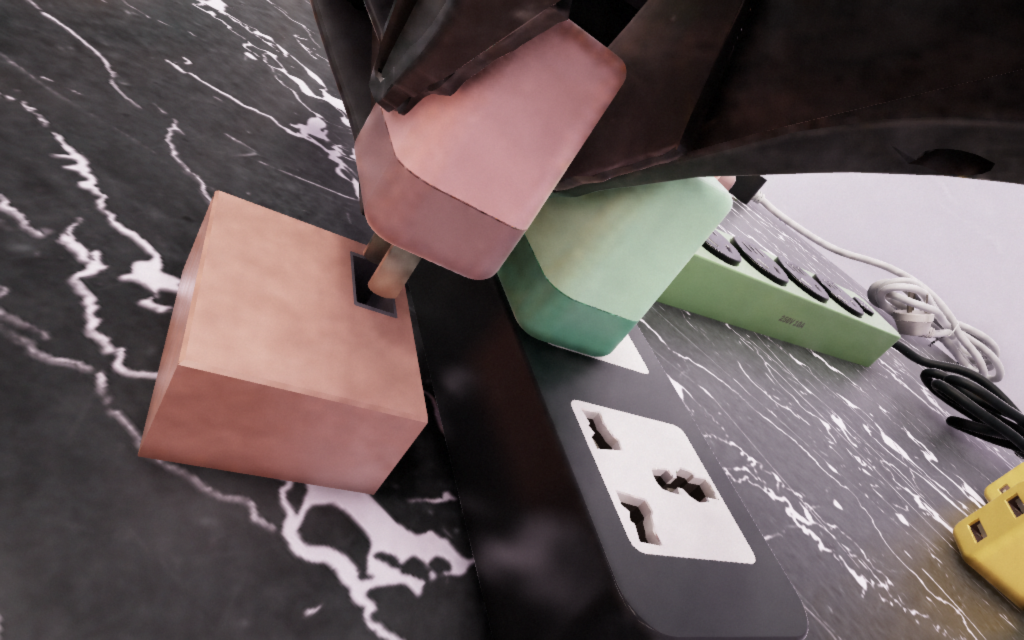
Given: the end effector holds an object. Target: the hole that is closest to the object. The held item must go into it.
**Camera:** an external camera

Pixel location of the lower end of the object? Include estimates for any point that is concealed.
(376, 277)
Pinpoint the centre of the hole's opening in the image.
(373, 283)
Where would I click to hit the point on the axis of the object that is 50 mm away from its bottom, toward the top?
(509, 61)
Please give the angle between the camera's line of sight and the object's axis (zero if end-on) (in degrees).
65°
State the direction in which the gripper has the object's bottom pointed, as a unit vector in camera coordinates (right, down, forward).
[-0.55, 0.75, 0.37]
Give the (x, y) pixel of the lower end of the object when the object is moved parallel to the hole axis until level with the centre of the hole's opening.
(373, 283)
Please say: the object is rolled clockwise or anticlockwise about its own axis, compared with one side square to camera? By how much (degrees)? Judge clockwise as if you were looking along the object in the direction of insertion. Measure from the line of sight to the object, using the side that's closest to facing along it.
Anticlockwise, 20°
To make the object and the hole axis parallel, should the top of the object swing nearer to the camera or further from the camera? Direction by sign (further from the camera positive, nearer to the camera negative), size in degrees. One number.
-6
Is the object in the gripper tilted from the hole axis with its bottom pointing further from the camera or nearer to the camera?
Nearer
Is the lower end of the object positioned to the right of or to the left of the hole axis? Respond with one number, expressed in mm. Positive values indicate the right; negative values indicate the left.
0.1
